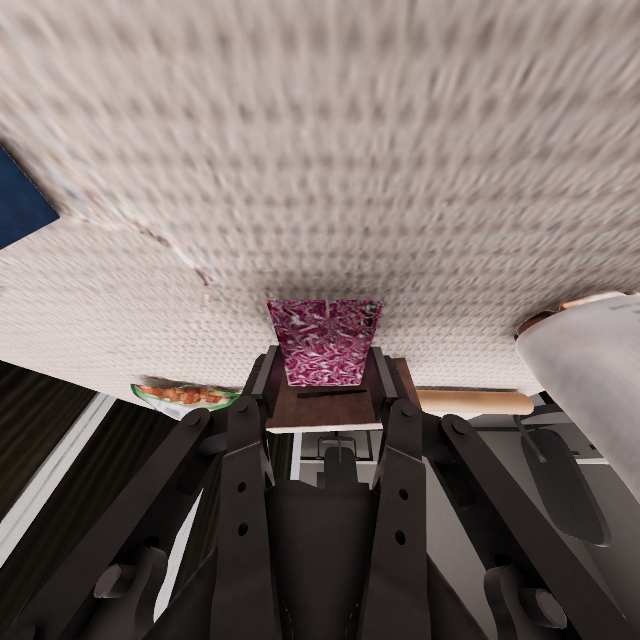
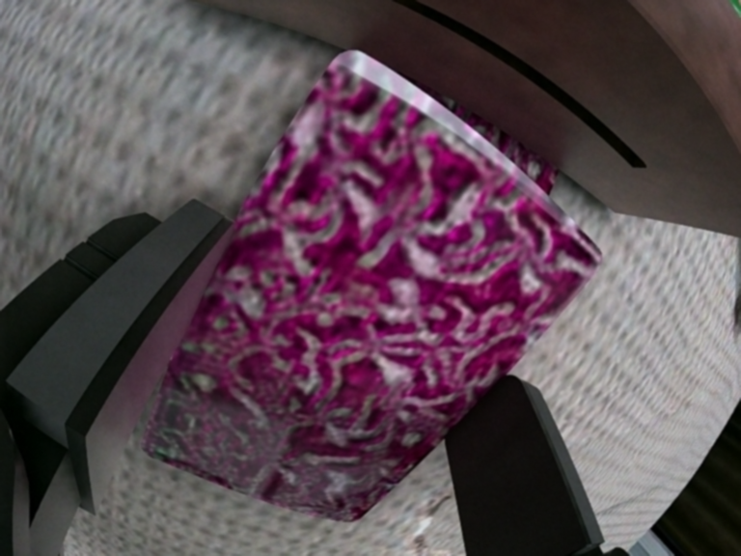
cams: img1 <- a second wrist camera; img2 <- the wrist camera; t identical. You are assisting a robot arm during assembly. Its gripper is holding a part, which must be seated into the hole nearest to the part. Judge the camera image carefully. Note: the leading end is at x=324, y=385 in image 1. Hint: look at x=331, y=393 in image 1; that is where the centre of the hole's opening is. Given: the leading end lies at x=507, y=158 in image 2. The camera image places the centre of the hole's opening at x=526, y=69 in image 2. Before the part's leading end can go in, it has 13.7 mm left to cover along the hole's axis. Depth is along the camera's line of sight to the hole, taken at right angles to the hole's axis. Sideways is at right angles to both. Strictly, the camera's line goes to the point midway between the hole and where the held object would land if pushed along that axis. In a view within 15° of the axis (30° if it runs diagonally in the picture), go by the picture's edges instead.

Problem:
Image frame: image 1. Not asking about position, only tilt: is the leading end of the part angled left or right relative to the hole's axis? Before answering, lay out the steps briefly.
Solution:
Leading end at x=324, y=385
50 mm back along its center line: x=324, y=347
If it were straight, that would be at x=311, y=356
The difference has a component of 16.0 px right
At about 1.65 px/mm, that's 16.0 / 1.65 = 9.7 mm
Its back end leans asin(9.7 / 50) = 11° that way, so its leading end points left
So: left
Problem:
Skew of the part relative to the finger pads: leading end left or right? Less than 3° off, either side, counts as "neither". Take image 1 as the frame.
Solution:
neither
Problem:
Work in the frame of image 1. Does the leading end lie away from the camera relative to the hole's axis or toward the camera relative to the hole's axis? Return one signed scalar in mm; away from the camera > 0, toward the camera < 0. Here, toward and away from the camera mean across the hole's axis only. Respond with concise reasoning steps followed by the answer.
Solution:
Image 1: leading end at x=324, y=385, hole at x=331, y=393
Image 2: leading end at x=507, y=158, hole at x=526, y=69
Let g be the gap along the axis, d the offset away from image 1's camera, and s the offset to the right in image 1
s ≈ -2.3 mm
In image 1 it looks 7.7 mm out along the axis: 0.31 g + 0.95 d + 0.02 s = 7.7
In image 2 it looks 13.7 mm out along the axis: 0.86 g + 0.52 d - 0.02 s = 13.7
Solving: g = 13.6 mm, d = 3.7 mm
So: 3.7
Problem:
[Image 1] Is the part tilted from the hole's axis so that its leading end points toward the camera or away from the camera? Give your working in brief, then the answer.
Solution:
Leading end at x=324, y=385
50 mm back along its center line: x=324, y=347
If it were straight, that would be at x=311, y=356
The difference has a component of 3.8 px away from the camera
At about 1.44 px/mm, that's 3.8 / 1.44 = 2.6 mm
Its back end leans asin(2.6 / 50) = 3° that way, so its leading end points toward the camera
So: toward
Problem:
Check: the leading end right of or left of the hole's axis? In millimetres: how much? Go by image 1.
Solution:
2.3 mm left
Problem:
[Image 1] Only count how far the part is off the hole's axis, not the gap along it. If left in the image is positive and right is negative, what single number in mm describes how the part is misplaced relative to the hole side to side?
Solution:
+2.3 mm
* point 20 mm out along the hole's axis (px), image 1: x=327, y=385
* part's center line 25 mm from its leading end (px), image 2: x=413, y=291
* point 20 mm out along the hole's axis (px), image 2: x=480, y=185
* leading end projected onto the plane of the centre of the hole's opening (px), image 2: x=535, y=85
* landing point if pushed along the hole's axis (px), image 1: x=326, y=391
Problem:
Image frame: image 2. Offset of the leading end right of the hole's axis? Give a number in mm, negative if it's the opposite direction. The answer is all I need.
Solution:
2.1
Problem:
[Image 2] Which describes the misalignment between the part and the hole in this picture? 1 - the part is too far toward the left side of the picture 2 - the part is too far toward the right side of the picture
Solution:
2
